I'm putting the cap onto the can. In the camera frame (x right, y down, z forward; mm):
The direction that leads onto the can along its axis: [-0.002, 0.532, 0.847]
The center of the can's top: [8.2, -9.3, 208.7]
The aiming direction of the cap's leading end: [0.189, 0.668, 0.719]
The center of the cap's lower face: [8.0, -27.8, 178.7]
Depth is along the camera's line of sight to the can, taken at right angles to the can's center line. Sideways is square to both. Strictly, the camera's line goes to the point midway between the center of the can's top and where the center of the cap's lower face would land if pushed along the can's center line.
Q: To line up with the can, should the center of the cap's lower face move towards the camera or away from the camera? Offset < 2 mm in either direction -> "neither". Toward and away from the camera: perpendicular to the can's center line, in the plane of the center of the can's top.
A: neither
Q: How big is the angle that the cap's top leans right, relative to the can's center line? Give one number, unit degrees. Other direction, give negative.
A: -12
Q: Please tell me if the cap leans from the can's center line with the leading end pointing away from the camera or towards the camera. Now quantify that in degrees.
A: Towards, 10°
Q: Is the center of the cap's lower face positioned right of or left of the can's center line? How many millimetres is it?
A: Left, 0.3 mm
